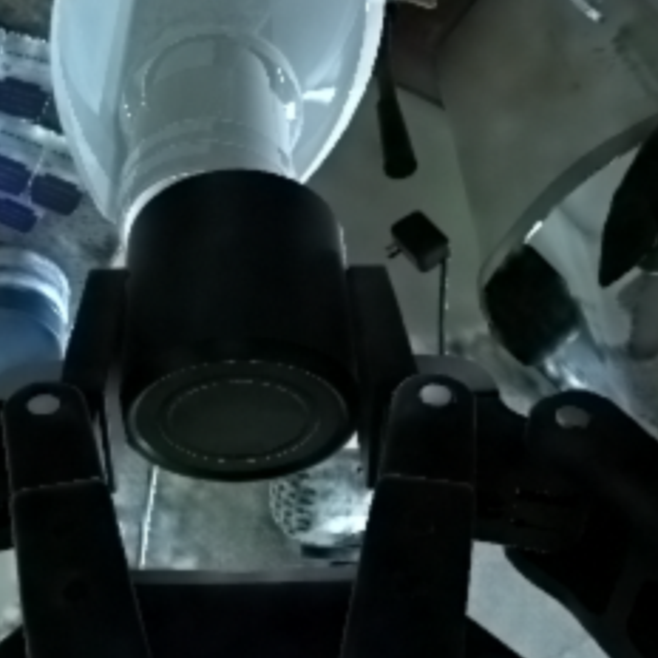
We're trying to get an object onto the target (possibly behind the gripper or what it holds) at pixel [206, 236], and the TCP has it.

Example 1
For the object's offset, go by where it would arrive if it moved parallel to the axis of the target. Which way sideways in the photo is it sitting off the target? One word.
right
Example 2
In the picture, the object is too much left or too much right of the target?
Too much right
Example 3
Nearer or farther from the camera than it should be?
farther
